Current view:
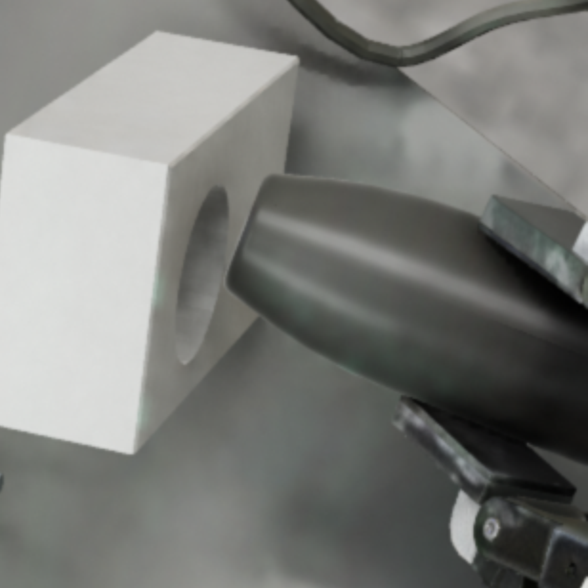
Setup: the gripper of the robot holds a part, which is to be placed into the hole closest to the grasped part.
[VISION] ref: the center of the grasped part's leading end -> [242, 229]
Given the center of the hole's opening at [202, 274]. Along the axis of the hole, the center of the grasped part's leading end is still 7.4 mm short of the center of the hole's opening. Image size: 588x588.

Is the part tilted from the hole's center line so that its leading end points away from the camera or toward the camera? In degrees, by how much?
toward, 13°
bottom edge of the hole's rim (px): [184, 364]
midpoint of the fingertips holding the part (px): [475, 317]
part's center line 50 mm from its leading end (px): [475, 319]
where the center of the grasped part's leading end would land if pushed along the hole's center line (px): [207, 222]
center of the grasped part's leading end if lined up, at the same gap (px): [237, 281]
